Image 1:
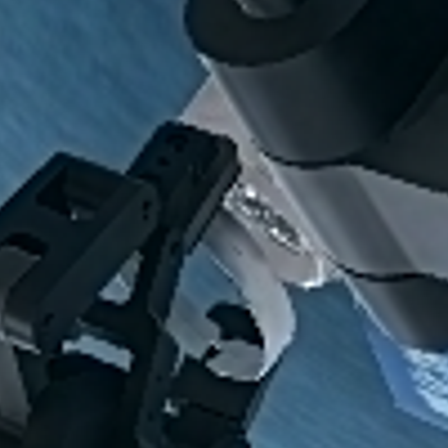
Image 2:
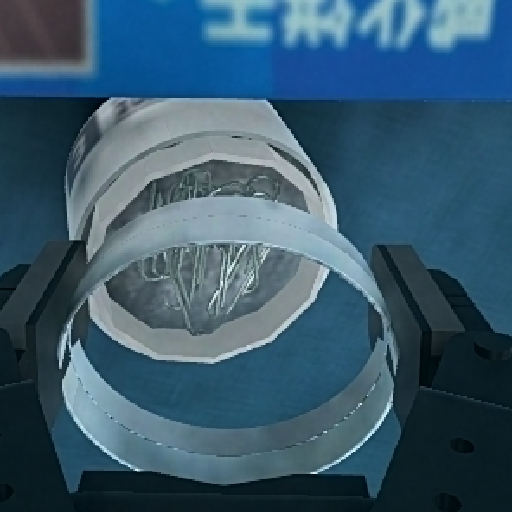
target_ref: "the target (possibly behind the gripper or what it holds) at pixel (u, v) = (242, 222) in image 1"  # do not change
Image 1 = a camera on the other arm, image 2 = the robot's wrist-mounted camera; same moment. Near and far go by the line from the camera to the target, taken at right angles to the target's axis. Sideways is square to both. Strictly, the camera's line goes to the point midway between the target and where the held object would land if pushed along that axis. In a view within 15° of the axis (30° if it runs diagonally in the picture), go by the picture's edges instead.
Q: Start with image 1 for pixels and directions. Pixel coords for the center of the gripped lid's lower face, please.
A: [207, 257]

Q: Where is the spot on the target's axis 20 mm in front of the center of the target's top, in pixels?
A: [207, 277]

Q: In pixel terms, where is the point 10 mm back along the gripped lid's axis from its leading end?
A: [184, 278]

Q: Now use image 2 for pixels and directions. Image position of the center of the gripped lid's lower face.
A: [227, 322]

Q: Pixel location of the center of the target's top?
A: [214, 264]

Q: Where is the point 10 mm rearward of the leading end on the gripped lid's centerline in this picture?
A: [227, 363]

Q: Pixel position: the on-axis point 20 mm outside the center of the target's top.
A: [237, 328]

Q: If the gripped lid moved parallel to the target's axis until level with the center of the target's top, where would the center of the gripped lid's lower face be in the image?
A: [211, 276]

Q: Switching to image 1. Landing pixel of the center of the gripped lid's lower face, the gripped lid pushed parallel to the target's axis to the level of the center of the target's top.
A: [234, 216]

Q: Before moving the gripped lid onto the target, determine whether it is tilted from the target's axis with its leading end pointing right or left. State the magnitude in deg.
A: right, 11 degrees

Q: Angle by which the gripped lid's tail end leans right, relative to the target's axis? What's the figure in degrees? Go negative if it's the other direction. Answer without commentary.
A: -11

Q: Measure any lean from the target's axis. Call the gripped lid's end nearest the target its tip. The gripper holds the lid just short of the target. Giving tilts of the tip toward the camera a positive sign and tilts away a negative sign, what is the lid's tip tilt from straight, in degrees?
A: -9°

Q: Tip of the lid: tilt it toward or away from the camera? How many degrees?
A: Toward, 9°

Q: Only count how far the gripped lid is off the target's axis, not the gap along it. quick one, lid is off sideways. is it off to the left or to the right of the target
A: to the left

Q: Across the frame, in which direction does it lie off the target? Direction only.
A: left
